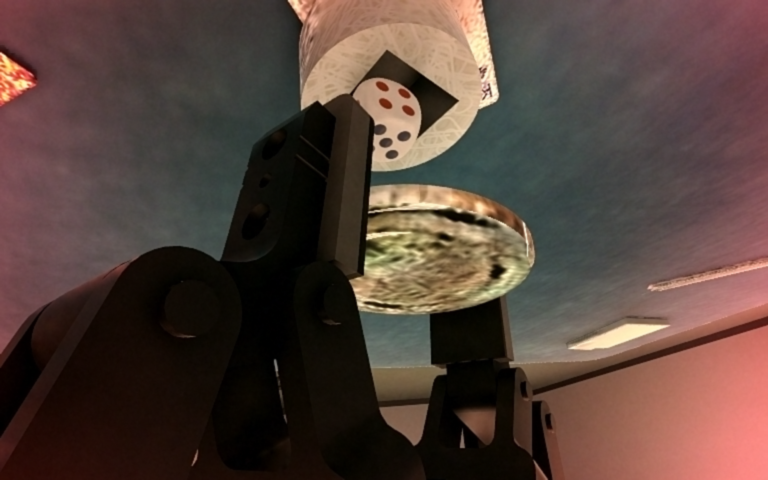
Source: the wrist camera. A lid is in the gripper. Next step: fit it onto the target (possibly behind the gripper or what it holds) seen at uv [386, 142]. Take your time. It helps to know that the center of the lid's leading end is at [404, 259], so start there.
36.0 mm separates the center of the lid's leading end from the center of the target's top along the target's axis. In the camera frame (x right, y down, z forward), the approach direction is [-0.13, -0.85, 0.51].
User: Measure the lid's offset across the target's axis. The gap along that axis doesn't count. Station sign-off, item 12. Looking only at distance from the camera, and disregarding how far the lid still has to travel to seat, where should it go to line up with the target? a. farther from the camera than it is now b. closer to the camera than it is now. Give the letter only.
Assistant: b

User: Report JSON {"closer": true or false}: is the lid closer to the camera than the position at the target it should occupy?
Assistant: {"closer": false}

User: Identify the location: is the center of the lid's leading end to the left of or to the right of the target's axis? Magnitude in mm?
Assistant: 0.8 mm left

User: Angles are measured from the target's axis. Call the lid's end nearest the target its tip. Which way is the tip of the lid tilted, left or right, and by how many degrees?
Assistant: Right, 9 degrees

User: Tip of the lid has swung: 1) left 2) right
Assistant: 2

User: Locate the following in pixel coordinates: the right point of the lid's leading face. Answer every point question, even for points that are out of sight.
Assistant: [530, 255]

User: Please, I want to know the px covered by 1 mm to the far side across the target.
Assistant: 2.5

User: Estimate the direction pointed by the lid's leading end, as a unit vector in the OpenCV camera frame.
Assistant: [0.03, -0.87, 0.50]

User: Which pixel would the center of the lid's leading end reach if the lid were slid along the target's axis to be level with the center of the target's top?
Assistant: [385, 151]
